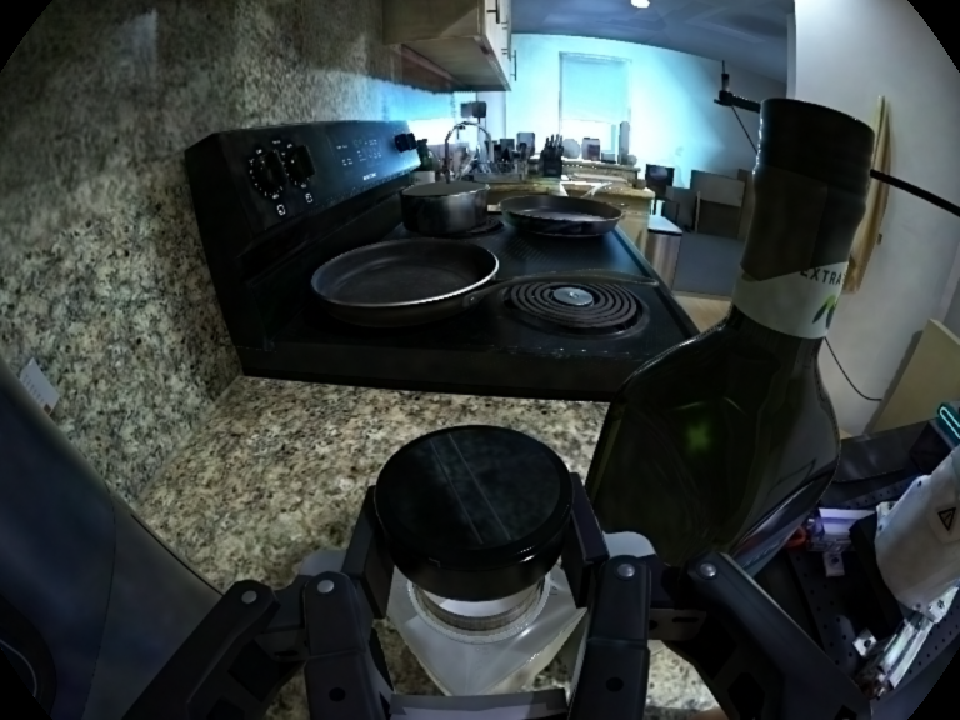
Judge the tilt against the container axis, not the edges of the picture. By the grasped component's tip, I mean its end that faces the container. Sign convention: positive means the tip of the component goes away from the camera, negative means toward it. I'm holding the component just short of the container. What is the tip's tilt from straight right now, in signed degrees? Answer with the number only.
-8
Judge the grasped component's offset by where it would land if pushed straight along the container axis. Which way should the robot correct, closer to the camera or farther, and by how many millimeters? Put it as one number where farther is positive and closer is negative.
+0.9 mm
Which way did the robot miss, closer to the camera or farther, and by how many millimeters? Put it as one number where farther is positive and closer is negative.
-0.9 mm
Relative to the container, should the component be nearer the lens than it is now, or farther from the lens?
Farther
